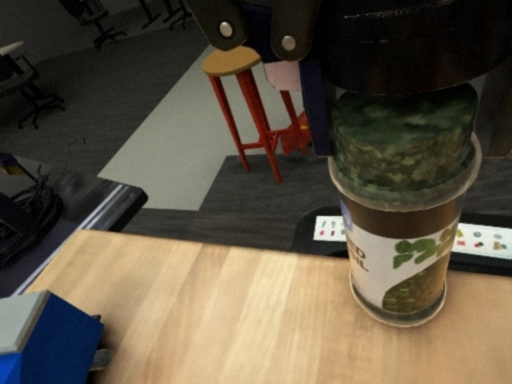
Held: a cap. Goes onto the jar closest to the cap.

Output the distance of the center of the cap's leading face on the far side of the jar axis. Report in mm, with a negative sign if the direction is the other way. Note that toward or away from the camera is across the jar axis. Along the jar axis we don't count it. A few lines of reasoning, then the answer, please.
Bottom at x=407, y=56, jar at x=398, y=103
Gap along the axis ≈ 10.7 mm
Pushed straight on, it lands at x=405, y=88
Its miss has a component of 14.0 px away from the camera
Scale that way ≈ 1.68 px/mm
Offset = 14.0 / 1.68 = 8.3 mm
Final answer: 8.3

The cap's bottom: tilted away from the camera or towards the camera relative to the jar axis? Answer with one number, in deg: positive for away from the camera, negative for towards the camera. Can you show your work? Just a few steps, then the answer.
If it were straight, the cap would be seen about 64° from end-on
It's seen about 69° from end-on
Its rear end leans 69 - 64 = 5° away from the camera, so its bottom points towards the camera
Final answer: -5

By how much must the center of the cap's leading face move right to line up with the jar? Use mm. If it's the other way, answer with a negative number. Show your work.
Bottom at x=407, y=56, jar at x=398, y=103
Gap along the axis ≈ 10.7 mm
Pushed straight on, it lands at x=405, y=88
Its miss has a component of 6.9 px right
Scale that way ≈ 3.45 px/mm
Offset = 6.9 / 3.45 = 2.0 mm
Final answer: -2.0

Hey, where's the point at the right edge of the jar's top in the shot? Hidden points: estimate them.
x=478, y=96

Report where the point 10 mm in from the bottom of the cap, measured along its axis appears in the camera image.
x=408, y=21

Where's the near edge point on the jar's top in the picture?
x=396, y=145

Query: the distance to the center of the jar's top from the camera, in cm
11.0 cm

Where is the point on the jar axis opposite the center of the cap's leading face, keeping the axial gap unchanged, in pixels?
x=399, y=71
